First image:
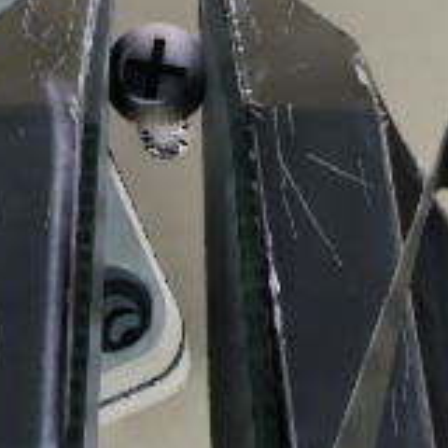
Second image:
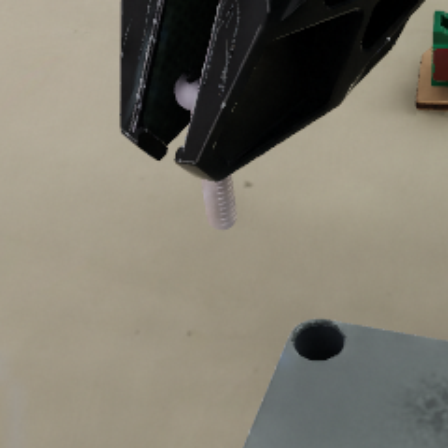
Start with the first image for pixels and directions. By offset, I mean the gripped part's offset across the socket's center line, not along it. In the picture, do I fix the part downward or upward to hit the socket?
Fix it downward in the picture.

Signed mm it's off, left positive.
-6.8 mm

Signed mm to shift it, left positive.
6.8 mm

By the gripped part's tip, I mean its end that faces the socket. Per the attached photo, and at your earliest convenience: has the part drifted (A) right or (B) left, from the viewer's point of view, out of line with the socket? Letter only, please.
A
